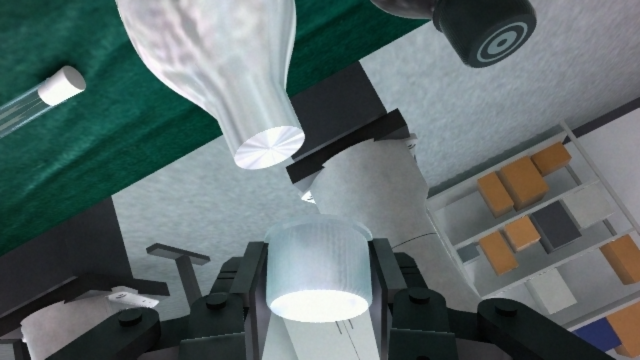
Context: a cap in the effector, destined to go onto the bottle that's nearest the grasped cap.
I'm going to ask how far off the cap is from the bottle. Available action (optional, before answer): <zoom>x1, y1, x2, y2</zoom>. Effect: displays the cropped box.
<zoom>160, 40, 460, 340</zoom>
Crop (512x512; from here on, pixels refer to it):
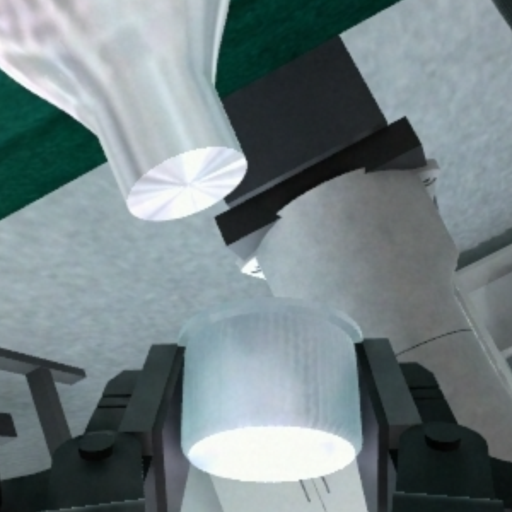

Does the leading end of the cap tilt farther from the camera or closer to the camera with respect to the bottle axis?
Farther

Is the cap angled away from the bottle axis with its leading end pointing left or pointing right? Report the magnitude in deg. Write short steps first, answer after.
Leading end at [270, 341]
20 mm back along its center line: [271, 445]
If it were straight, that would be at [313, 441]
The difference has a component of 39.6 px left
At about 5.66 px/mm, that's 39.6 / 5.66 = 7.0 mm
Its tail end leans asin(7.0 / 20) = 20° that way, so its leading end points right
Answer: 20 degrees right

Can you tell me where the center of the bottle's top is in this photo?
[188, 186]

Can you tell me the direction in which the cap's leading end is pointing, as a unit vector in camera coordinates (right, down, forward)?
[-0.01, -0.83, 0.56]

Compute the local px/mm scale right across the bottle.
4.9

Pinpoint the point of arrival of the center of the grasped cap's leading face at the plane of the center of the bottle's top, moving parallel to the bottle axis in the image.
[200, 182]
